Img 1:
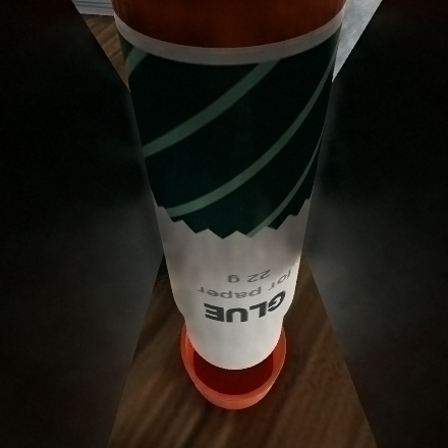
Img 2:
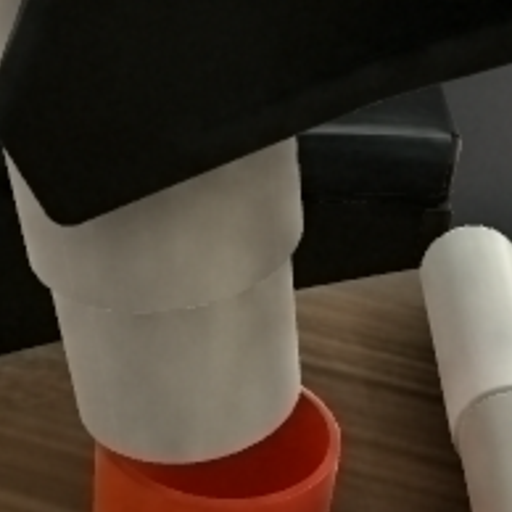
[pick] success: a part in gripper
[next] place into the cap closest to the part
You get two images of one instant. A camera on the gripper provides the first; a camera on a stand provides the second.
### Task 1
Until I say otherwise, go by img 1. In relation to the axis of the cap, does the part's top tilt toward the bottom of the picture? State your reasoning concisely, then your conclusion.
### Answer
Bottom at x=233, y=319
50 mm back along its center line: x=231, y=179
If it were straight, that would be at x=233, y=230
The difference has a component of 54.3 px toward the top of the picture
At about 5.55 px/mm, that's 54.3 / 5.55 = 9.8 mm
Its top leans asin(9.8 / 50) = 11° that way, so its bottom points toward the bottom of the picture
Final answer: No
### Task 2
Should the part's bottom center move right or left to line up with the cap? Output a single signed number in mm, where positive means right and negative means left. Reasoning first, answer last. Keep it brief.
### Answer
Bottom at x=233, y=319, cap at x=233, y=340
Gap along the axis ≈ 5.3 mm
Pushed straight in, it lands at x=233, y=324
Its miss has a component of 1.0 px right
Scale that way ≈ 3.92 px/mm
Offset = 1.0 / 3.92 = 0.3 mm
Final answer: -0.3
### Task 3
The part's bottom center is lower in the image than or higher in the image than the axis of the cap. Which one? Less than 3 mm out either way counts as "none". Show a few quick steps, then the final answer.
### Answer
Bottom at x=233, y=319, cap at x=233, y=340
Gap along the axis ≈ 5.3 mm
Pushed straight in, it lands at x=233, y=324
Its miss has a component of 15.5 px toward the top of the picture
Scale that way ≈ 4.16 px/mm
Offset = 15.5 / 4.16 = 3.7 mm
Final answer: Higher
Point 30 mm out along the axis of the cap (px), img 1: x=232, y=305
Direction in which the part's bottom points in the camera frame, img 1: [0.04, 0.73, 0.68]
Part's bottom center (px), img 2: x=189, y=389
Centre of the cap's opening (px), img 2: x=219, y=427
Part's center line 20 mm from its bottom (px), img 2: x=164, y=226
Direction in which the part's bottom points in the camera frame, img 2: [0.06, 0.76, 0.65]
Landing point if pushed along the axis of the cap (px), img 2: x=186, y=428
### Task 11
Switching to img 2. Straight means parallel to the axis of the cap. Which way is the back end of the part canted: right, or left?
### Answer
It's canted left.
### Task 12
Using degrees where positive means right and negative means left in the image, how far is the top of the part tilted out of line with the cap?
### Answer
-11°
